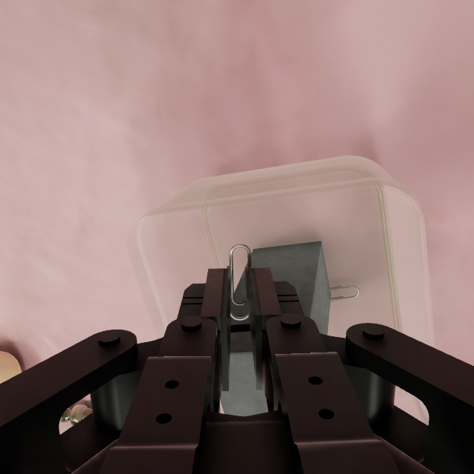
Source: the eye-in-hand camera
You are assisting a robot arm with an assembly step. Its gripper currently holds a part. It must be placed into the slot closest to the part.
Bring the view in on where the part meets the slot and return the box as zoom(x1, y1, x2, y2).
zoom(180, 220, 340, 380)
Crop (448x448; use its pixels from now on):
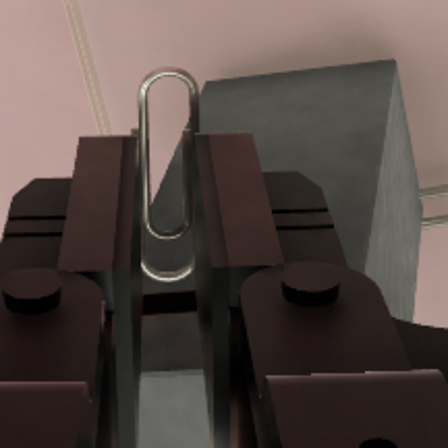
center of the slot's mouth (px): (179,302)
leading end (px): (168,281)
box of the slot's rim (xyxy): [132, 288, 226, 315]
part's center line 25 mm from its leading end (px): (164,95)
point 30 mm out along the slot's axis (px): (123,90)
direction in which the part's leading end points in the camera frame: [0.02, 0.92, 0.39]
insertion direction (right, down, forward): [0.23, 0.91, 0.36]
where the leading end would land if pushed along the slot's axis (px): (180,325)
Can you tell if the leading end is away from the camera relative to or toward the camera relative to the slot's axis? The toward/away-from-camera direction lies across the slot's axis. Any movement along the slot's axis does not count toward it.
toward
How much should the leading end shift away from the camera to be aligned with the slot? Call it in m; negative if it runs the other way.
0.0052
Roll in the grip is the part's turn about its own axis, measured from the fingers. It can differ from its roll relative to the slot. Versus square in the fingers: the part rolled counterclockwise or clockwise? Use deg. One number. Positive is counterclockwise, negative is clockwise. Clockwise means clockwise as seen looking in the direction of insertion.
2
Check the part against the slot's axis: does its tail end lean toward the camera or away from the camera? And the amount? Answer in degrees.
toward, 3°
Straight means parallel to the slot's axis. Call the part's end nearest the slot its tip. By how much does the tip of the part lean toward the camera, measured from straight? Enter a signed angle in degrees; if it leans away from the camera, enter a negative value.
-3°
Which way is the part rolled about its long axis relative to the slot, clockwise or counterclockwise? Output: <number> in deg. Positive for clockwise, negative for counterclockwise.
-15
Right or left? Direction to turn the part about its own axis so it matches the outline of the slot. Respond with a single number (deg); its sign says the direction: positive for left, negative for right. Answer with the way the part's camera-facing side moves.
15
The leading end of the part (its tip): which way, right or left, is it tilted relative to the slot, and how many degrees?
Left, 11°
